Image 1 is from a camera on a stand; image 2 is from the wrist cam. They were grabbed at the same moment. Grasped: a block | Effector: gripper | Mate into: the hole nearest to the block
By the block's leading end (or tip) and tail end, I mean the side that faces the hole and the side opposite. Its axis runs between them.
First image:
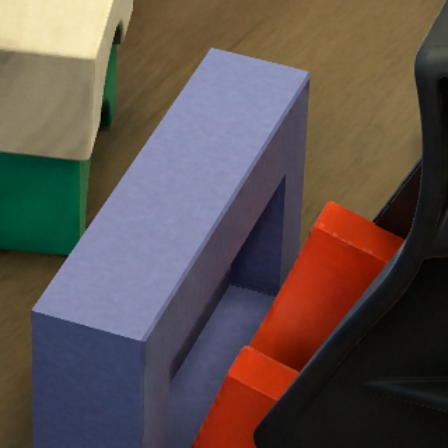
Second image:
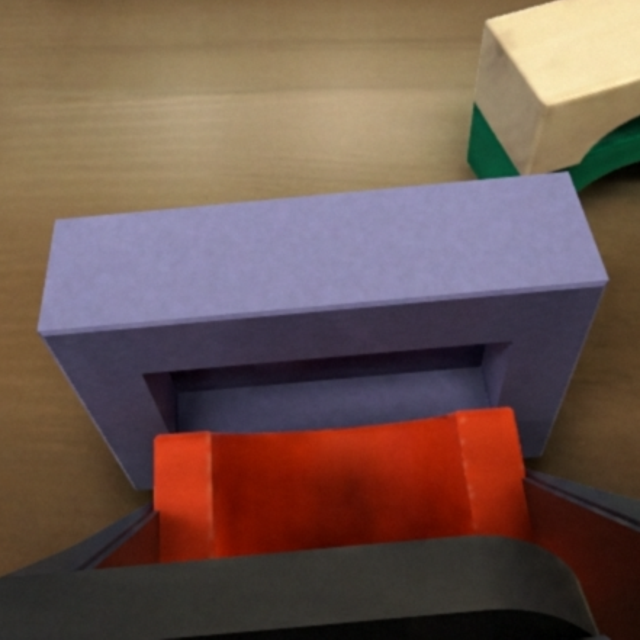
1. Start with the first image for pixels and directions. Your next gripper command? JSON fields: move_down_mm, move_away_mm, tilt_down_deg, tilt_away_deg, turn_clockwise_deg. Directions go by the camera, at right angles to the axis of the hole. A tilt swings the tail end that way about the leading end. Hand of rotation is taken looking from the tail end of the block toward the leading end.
{"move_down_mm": 1.4, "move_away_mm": 1.6, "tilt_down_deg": -13, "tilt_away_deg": -11, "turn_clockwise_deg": -1}
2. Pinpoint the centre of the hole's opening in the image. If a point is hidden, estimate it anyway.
(227, 329)
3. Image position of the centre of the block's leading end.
(255, 330)
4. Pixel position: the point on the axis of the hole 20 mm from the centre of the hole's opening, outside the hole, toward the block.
(321, 355)
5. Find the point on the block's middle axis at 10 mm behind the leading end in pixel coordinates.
(300, 354)
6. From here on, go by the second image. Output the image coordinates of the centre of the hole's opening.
(330, 398)
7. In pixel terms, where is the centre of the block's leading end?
(331, 426)
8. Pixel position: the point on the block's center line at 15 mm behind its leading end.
(340, 520)
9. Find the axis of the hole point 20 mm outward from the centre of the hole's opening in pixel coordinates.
(341, 513)
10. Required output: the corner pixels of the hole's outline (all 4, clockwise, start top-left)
(141, 373), (513, 341), (493, 420), (175, 447)
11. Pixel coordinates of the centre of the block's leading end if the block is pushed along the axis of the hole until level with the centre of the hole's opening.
(328, 393)
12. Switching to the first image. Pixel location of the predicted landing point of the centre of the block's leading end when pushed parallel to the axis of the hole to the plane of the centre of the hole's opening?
(227, 322)
